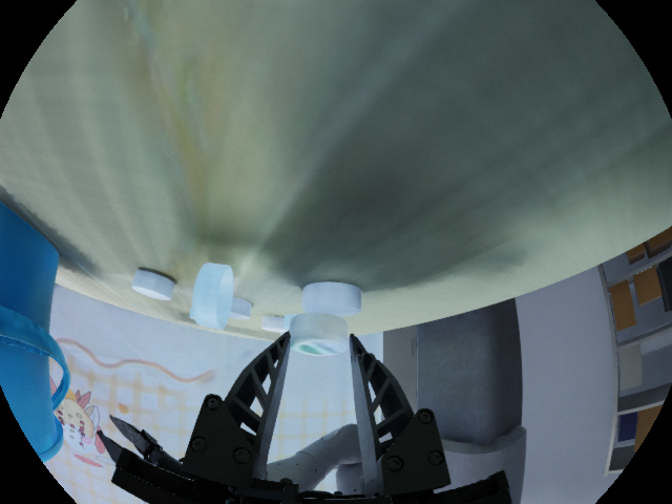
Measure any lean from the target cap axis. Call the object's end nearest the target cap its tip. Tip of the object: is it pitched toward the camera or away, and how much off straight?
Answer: Away, 14°

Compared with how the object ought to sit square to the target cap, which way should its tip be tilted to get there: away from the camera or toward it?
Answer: Toward it

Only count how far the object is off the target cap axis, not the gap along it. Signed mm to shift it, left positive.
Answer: -6.9 mm
